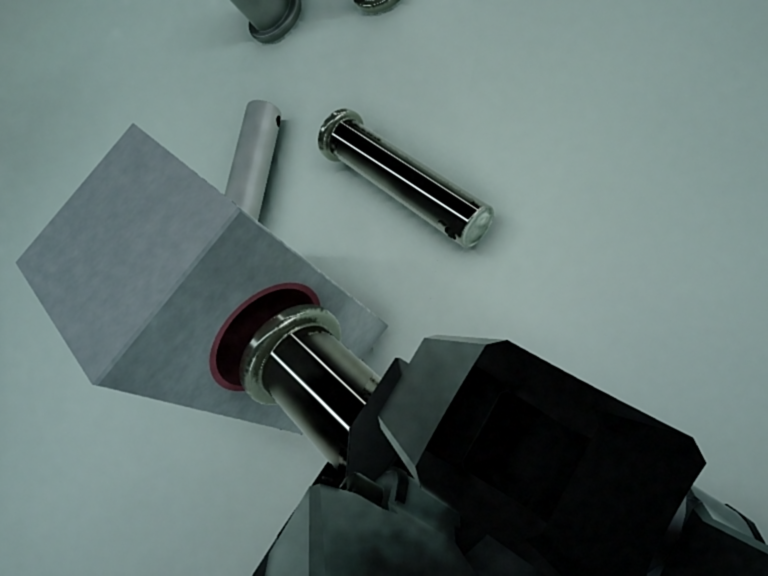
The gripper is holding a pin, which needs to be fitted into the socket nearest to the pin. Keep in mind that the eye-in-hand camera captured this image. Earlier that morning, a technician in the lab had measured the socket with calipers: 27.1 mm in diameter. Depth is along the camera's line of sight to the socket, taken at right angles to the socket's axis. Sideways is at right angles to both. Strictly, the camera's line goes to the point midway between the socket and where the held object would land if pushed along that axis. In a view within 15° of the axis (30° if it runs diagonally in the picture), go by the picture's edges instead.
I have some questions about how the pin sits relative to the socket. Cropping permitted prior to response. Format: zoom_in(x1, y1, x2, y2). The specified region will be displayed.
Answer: zoom_in(190, 240, 410, 460)
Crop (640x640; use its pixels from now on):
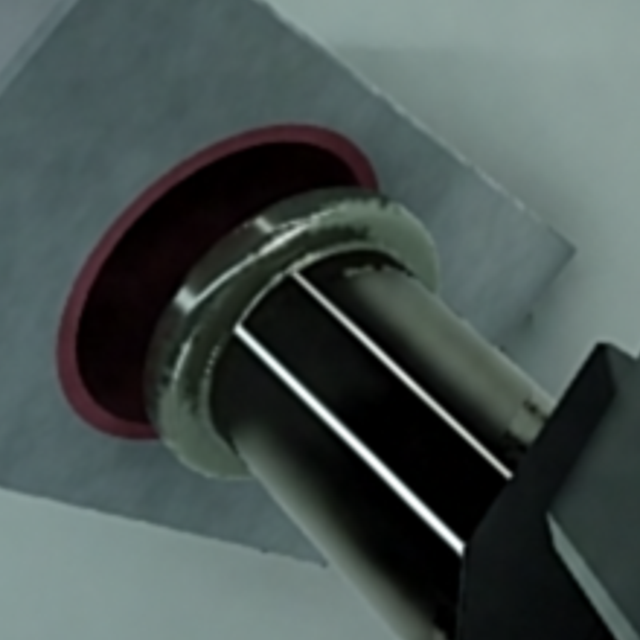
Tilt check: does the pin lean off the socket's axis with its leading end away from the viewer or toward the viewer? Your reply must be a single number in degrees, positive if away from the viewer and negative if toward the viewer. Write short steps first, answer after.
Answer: If it were straight, the pin would be seen about 54° from end-on
It's seen about 51° from end-on
Its back end leans 54 - 51 = 3° toward the viewer, so its leading end points away from the viewer
=> +3
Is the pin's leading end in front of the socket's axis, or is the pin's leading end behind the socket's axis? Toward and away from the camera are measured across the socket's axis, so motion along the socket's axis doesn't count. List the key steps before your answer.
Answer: Leading end at [285, 321], socket at [230, 286]
Gap along the axis ≈ 3.3 mm
Pushed straight in, it lands at [262, 298]
Its miss has a component of 30.3 px away from the viewer
Scale that way ≈ 7.46 px/mm
Offset = 30.3 / 7.46 = 4.1 mm
=> Behind
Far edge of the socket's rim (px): [299, 353]
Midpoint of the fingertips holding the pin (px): [543, 545]
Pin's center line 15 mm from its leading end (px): [393, 430]
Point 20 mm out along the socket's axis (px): [383, 438]
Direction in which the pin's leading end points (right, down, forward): [-0.66, -0.49, 0.58]
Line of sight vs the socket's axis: 52°
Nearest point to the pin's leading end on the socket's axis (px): [254, 309]
